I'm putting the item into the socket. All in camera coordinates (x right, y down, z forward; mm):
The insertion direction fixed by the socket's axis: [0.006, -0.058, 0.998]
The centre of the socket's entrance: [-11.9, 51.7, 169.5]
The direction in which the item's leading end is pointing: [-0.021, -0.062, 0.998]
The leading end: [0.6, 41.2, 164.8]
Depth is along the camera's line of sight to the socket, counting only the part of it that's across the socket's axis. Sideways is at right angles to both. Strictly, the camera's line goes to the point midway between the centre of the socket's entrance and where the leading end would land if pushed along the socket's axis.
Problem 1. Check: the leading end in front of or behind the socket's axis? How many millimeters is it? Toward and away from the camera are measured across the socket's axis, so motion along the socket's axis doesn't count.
In front, 12.1 mm
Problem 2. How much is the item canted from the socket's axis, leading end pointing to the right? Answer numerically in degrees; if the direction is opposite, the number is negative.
-2
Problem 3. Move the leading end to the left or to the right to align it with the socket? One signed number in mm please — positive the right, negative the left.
-11.2
